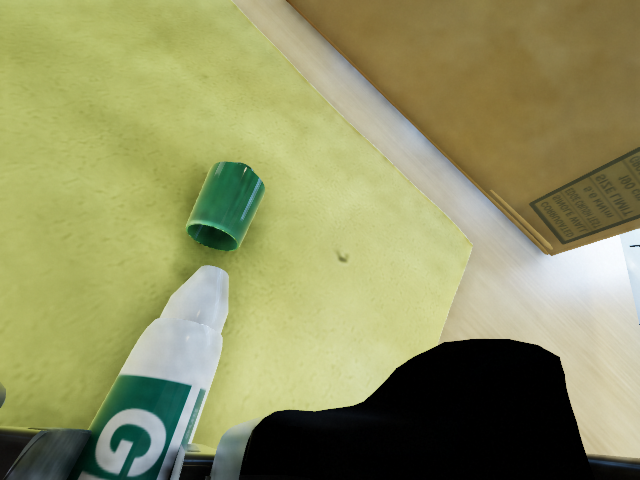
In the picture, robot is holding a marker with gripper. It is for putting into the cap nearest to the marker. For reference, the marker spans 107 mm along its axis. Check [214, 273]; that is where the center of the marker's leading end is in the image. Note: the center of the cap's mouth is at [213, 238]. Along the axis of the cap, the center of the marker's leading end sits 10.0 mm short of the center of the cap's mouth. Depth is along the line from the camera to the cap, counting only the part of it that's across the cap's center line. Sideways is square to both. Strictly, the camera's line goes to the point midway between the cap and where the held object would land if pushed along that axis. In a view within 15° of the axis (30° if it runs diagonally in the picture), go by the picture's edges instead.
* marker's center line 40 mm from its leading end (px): [131, 461]
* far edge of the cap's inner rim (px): [209, 247]
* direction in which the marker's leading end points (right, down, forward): [0.10, -0.76, 0.64]
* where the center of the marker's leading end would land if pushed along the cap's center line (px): [226, 243]

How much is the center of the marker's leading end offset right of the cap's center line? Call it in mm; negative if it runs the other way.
+4

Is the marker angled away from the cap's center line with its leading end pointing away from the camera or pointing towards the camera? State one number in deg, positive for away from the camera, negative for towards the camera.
+10

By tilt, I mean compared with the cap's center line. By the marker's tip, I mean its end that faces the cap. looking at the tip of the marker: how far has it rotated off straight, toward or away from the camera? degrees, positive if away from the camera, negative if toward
+10°
